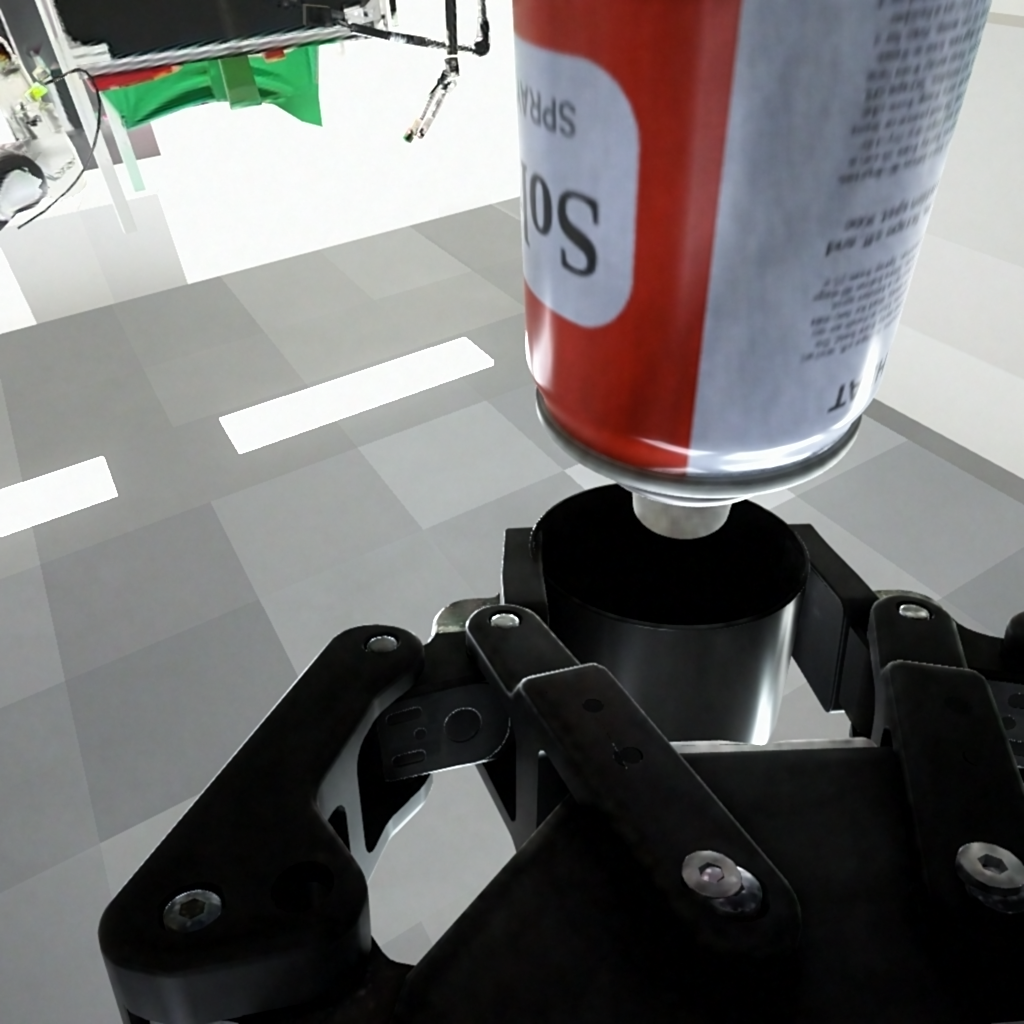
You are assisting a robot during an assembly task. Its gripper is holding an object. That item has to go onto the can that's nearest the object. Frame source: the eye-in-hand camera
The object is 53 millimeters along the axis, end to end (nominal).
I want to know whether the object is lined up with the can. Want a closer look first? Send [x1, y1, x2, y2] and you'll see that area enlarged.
[450, 370, 940, 860]
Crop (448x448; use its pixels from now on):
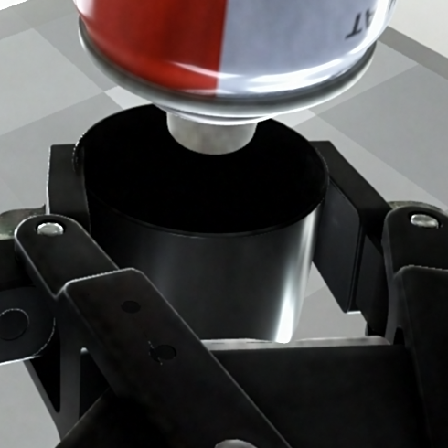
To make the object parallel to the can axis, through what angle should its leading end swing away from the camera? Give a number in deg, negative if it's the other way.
-11
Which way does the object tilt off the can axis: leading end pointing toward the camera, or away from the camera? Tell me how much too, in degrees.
away, 11°
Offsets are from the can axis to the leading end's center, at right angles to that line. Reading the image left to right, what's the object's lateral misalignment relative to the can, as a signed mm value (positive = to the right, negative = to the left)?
-2 mm
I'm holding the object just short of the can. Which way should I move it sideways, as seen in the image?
Right.
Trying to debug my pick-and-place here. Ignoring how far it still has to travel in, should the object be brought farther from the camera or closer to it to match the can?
Closer
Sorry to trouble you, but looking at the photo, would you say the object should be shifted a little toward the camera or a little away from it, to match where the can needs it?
toward
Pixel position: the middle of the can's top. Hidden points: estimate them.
(210, 127)
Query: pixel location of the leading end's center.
(197, 158)
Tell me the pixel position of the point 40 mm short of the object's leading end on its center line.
(184, 300)
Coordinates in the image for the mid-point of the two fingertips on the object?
(182, 173)
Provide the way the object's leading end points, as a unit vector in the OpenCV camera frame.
[-0.02, -0.87, -0.50]
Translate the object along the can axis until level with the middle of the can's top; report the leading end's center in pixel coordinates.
(202, 114)
